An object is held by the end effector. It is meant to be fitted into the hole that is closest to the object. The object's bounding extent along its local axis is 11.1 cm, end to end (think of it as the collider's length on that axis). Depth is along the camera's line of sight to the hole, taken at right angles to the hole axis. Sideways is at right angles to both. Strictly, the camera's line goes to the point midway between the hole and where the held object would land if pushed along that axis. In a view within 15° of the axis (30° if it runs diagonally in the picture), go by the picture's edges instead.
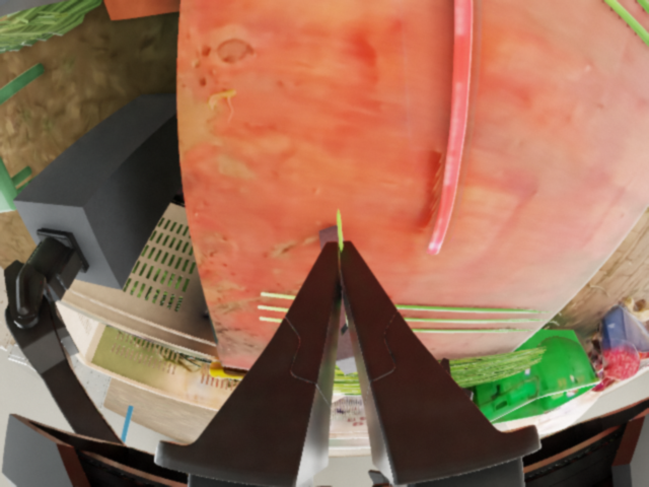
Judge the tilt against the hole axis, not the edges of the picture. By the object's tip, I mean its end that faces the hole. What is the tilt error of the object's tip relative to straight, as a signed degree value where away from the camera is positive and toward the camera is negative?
+20°
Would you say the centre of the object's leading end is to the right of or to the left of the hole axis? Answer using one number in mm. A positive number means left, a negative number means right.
-2.8
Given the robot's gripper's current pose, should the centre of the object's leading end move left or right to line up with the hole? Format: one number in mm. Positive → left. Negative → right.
2.8
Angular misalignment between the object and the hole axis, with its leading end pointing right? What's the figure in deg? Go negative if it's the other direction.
-7
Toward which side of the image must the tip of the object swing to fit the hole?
Right
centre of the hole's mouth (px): (344,328)
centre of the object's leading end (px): (347,325)
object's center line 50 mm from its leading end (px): (345,296)
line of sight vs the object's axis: 15°
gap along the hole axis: 2.7 mm
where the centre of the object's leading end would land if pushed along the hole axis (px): (348,327)
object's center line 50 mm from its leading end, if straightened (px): (316,275)
